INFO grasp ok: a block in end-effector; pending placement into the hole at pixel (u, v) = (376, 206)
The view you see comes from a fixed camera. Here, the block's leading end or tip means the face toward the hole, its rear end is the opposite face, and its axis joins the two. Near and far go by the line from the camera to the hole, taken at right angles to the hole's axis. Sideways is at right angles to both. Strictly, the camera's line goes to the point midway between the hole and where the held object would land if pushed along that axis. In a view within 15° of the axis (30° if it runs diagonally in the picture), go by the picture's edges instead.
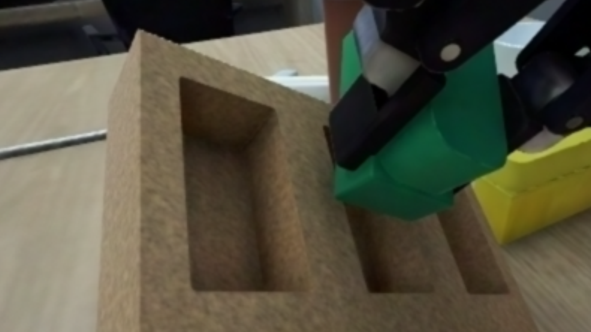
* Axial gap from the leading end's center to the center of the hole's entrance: 14.2 mm
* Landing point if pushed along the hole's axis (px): (350, 151)

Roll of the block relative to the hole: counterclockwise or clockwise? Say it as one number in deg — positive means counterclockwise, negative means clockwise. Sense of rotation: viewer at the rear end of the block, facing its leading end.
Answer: -9

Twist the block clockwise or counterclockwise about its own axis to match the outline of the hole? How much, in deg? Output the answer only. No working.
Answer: Counterclockwise, 9°
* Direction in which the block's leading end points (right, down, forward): [-0.53, 0.30, 0.79]

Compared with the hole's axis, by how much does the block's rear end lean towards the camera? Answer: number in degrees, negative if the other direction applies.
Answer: +14

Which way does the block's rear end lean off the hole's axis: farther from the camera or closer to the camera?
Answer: Closer

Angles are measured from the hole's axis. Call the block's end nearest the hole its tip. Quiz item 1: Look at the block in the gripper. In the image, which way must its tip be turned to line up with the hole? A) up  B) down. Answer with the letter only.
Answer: B

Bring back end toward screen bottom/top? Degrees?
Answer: Toward screen top, 6°
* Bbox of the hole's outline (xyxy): [321, 124, 436, 293]

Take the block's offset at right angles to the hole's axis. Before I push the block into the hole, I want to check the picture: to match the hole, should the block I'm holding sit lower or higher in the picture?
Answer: lower

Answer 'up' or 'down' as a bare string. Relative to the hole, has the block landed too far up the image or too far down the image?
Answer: up
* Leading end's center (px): (376, 127)
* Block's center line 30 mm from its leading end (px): (441, 81)
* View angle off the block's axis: 49°
